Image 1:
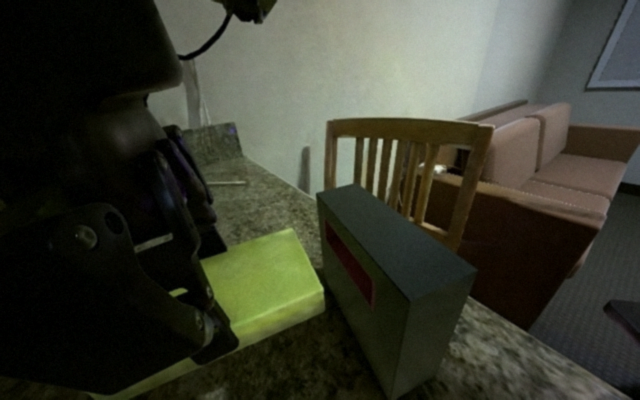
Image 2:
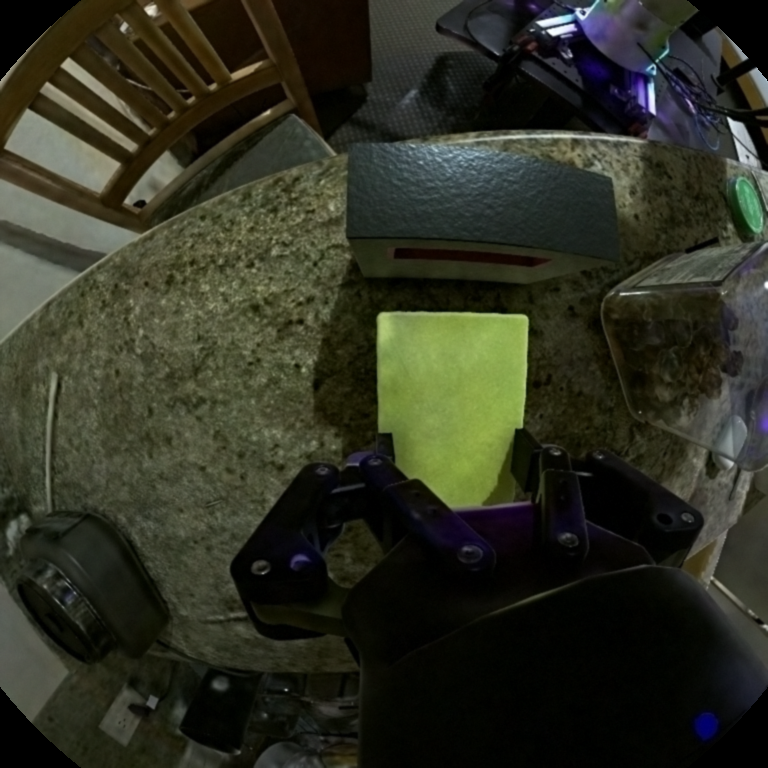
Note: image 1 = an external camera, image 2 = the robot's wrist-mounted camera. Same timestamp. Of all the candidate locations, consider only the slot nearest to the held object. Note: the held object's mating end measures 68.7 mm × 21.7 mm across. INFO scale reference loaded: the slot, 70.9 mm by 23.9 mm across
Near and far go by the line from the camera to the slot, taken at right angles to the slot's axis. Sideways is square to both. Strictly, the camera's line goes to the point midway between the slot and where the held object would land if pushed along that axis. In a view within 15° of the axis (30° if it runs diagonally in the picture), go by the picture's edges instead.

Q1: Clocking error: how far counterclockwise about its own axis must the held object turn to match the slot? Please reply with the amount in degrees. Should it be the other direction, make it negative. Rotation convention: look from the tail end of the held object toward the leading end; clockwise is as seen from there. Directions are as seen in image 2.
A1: 0

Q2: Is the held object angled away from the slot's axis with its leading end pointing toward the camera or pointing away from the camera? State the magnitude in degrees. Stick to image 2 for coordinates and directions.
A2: 0 deg

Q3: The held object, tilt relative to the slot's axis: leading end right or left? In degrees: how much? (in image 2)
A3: 1 deg left
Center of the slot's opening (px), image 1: (344, 255)
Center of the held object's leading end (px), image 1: (307, 262)
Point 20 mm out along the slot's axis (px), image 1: (318, 265)
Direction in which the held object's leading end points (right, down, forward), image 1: [0.92, -0.25, 0.29]
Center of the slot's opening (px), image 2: (472, 256)
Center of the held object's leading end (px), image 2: (451, 312)
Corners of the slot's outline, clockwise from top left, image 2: (394, 247), (554, 259), (532, 267), (393, 258)
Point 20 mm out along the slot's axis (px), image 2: (472, 300)
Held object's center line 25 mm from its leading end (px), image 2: (451, 366)
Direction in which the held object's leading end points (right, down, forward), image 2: [-0.01, -0.98, -0.18]
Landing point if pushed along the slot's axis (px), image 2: (451, 257)
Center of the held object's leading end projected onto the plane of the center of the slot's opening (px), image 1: (339, 251)
